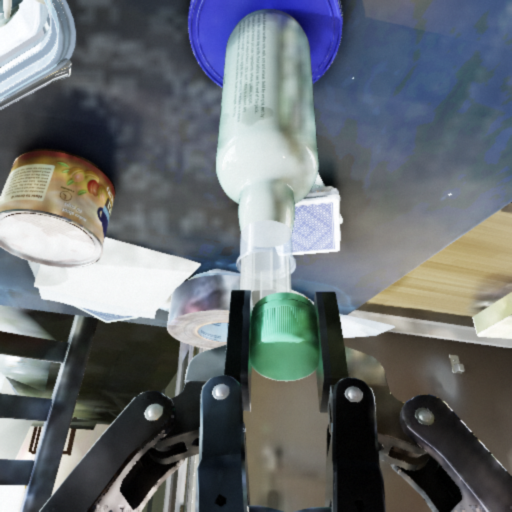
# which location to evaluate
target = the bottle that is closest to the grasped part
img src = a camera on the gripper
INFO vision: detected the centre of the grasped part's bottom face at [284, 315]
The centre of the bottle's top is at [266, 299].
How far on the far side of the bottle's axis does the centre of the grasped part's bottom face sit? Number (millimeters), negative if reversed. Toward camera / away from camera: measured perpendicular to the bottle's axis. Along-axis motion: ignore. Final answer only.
-1
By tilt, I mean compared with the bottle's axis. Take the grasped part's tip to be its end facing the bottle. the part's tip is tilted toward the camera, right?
no
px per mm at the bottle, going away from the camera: 1.0
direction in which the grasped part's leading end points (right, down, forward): [0.03, -0.62, 0.78]
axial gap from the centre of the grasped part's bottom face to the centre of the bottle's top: 7 mm
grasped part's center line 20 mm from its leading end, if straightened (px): [284, 368]
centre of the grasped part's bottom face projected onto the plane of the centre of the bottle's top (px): [283, 298]
